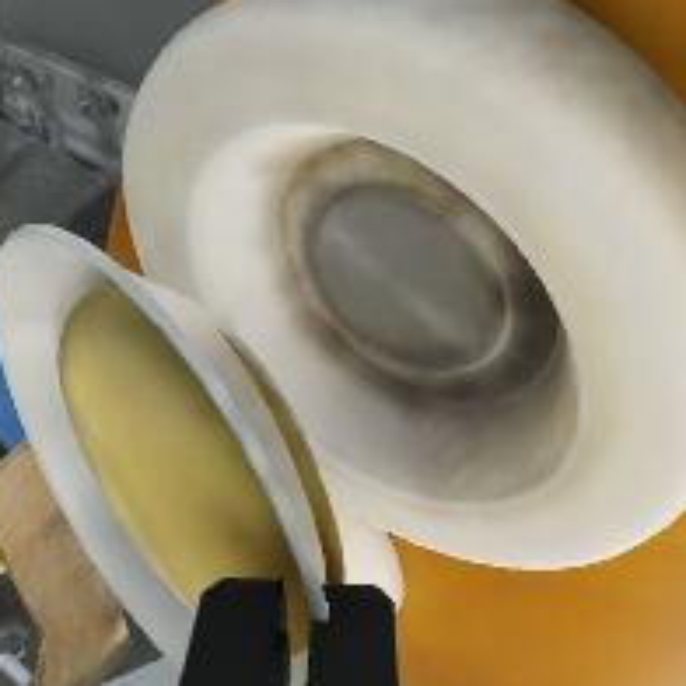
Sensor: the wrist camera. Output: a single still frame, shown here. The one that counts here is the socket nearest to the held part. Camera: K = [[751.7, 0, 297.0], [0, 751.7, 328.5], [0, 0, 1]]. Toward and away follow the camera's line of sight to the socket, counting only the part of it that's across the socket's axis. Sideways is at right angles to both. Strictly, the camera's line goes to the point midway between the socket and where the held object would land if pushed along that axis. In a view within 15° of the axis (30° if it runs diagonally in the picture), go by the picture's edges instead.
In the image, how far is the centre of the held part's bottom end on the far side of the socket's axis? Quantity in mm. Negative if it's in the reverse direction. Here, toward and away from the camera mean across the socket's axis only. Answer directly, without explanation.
7.3
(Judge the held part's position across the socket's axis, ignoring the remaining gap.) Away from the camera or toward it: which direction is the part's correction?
Toward the camera.
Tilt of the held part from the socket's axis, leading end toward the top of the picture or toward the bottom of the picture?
down
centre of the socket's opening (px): [358, 337]
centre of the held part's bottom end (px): [215, 439]
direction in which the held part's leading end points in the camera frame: [0.72, -0.40, 0.57]
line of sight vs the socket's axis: 52°
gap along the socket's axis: 26.5 mm
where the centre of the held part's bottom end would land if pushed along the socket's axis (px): [320, 337]
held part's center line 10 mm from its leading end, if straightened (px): [168, 485]
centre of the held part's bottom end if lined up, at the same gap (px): [252, 446]
